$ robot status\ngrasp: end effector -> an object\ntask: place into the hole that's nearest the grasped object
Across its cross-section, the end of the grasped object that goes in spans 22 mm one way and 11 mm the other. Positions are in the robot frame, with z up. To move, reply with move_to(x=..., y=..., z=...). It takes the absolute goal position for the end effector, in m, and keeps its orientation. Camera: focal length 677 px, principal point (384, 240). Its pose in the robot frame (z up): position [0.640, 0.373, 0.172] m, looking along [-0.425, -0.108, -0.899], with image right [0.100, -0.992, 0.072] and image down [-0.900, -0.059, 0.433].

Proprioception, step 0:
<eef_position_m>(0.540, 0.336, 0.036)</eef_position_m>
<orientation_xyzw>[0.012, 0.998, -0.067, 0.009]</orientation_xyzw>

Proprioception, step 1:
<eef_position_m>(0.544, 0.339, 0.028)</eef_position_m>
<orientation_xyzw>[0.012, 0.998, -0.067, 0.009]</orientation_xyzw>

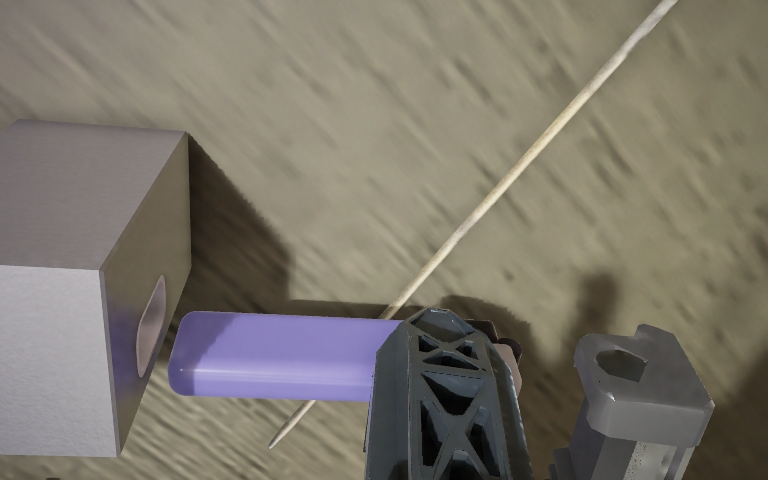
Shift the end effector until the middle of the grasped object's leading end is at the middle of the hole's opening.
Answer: move_to(x=0.556, y=0.342, z=0.035)
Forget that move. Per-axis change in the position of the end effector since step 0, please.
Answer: (0.004, 0.003, -0.008)
